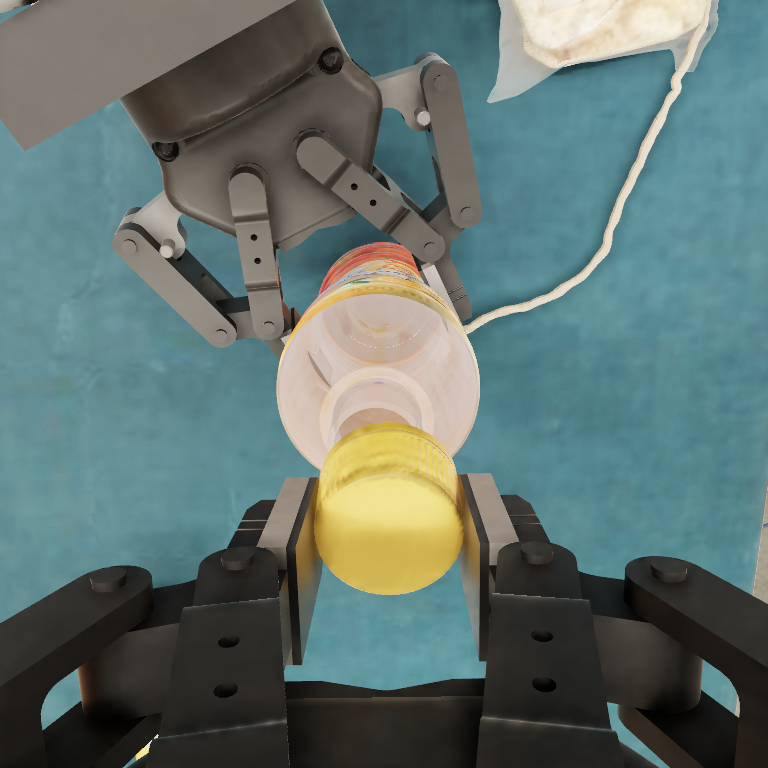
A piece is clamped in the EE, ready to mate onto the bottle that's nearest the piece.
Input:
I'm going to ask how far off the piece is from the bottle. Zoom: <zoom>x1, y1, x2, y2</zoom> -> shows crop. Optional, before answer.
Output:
<zoom>220, 300, 520, 600</zoom>
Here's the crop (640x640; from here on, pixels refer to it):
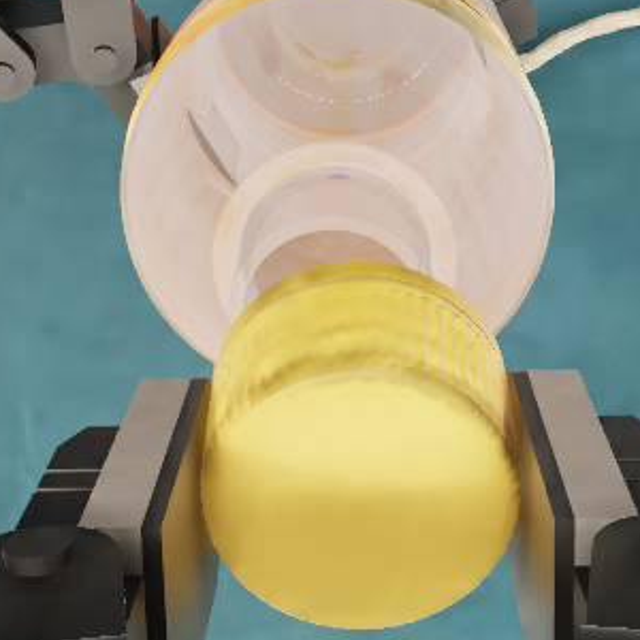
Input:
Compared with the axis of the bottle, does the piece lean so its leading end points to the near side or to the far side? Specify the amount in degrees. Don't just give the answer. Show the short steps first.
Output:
Leading end at (359, 394)
20 mm back along its center line: (361, 504)
If it were straight, that would be at (357, 483)
The difference has a component of 20.6 px to the far side
At about 9.85 px/mm, that's 20.6 / 9.85 = 2.1 mm
Its back end leans asin(2.1 / 20) = 6° that way, so its leading end points to the near side
=> Near side, 6°
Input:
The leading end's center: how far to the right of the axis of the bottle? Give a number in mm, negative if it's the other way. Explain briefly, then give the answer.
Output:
Leading end at (359, 394), bottle at (332, 316)
Gap along the axis ≈ 26.7 mm
Pushed straight on, it lands at (361, 302)
Its miss has a component of 28.4 px right
Scale that way ≈ 8.31 px/mm
Offset = 28.4 / 8.31 = 3.4 mm
=> 3.4
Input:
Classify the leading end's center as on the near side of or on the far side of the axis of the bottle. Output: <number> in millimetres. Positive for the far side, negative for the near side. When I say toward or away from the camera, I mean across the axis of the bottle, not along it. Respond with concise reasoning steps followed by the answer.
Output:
Leading end at (359, 394), bottle at (332, 316)
Gap along the axis ≈ 26.7 mm
Pushed straight on, it lands at (361, 302)
Its miss has a component of 14.8 px to the near side
Scale that way ≈ 7.78 px/mm
Offset = 14.8 / 7.78 = 1.9 mm
=> -1.9
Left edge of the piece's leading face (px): (212, 388)
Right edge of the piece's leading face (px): (506, 399)
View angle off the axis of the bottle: 21°
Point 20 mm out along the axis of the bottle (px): (327, 383)
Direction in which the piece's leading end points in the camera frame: [0.00, -0.38, 0.93]
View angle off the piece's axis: 30°
